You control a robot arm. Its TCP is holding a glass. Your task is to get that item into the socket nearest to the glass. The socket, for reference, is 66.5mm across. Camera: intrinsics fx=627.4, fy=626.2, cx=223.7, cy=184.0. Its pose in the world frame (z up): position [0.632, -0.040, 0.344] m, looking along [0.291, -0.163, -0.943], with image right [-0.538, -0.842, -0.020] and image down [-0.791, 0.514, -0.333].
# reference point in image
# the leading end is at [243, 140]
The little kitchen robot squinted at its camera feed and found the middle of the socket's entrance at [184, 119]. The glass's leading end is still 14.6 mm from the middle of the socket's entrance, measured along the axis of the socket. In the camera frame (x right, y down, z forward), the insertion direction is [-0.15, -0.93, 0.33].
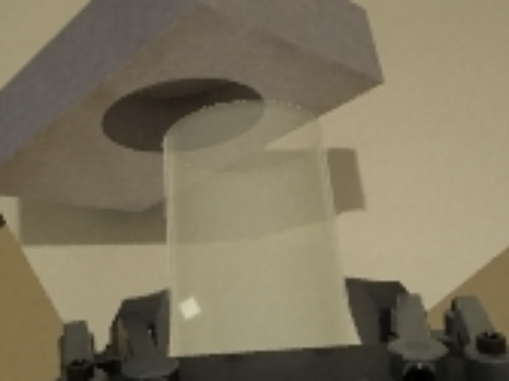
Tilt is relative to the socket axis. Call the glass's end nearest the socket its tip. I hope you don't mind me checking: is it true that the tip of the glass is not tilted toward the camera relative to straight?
Yes

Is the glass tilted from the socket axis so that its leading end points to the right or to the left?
Right

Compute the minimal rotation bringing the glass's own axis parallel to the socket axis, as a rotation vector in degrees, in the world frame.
[-2, -3, 4]

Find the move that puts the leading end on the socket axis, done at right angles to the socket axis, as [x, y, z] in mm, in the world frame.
[8.9, 19.9, -3.8]

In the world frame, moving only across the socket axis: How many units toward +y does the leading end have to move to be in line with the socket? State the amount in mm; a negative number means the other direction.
20

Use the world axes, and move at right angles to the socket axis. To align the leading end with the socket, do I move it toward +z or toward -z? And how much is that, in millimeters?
Hard to tell from this view: somewhere between 8 mm -z and 5 mm +z. A closer look or another angle would help.

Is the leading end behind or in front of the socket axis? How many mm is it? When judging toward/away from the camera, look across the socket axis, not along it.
Unclear from this view: probably between 14 mm in front and 1 mm in front. I'd look again from closer, or from another side.

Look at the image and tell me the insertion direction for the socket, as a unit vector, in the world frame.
[0.91, -0.41, 0.00]
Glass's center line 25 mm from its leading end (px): [248, 199]
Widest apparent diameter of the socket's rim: 165 px
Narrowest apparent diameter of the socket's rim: 72 px
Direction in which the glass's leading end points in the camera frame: [-0.07, -0.92, 0.39]
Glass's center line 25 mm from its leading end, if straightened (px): [253, 200]
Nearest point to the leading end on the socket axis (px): [188, 152]
